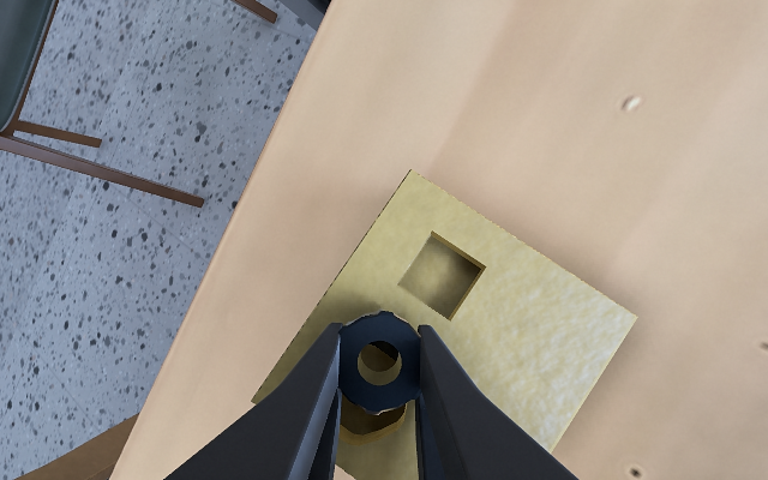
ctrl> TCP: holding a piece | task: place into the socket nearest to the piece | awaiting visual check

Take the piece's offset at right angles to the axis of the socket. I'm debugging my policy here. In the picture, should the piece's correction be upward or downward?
Downward
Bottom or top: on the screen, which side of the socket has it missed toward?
top
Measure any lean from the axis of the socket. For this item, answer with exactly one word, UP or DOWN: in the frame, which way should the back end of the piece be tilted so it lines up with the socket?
UP
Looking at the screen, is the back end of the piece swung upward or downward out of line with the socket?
downward
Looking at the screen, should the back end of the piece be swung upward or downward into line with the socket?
upward
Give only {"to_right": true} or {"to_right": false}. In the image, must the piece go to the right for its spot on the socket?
{"to_right": false}
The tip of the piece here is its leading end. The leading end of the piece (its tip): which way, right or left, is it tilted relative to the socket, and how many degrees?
Left, 4°
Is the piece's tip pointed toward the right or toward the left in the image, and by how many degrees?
Toward the left, 4°
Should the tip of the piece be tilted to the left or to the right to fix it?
The tip should be tilted to the right.
